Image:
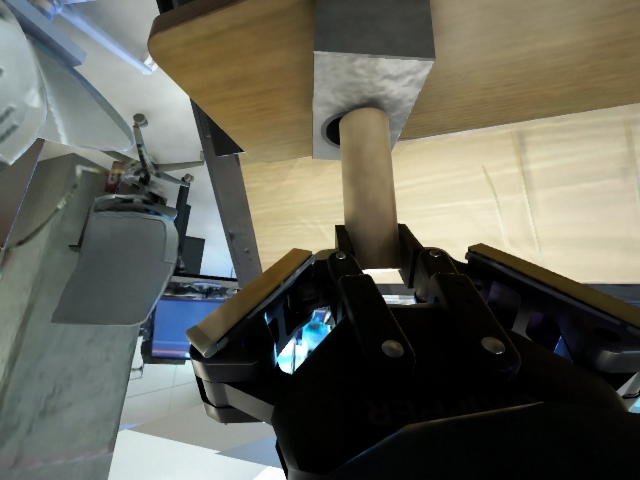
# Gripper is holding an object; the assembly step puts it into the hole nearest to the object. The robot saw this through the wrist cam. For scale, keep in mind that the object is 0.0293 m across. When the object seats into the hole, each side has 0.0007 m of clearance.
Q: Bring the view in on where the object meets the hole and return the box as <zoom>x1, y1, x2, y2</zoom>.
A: <zoom>310, 60, 560, 310</zoom>
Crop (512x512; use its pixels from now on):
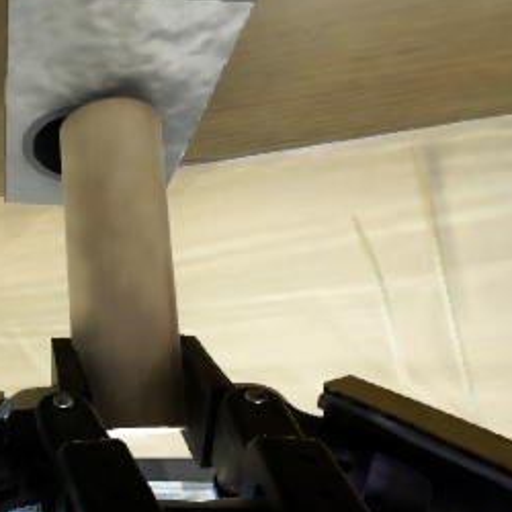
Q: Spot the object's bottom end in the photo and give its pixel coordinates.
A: (109, 127)
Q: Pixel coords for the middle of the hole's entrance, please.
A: (80, 147)
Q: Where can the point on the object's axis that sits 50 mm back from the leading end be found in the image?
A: (120, 289)
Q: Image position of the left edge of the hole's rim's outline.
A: (32, 149)
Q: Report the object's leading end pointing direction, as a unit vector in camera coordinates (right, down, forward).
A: [-0.04, -0.98, 0.18]
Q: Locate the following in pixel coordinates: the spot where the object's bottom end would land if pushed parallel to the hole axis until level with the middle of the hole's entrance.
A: (109, 118)
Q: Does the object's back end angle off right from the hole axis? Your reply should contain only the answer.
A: Yes
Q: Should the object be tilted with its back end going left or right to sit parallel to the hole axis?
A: Left
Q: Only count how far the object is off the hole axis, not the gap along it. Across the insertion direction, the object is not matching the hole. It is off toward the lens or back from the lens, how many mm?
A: Toward the lens, 12 mm.
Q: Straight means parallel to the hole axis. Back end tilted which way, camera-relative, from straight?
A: Away from the camera.
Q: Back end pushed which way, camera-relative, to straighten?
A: Toward the camera.
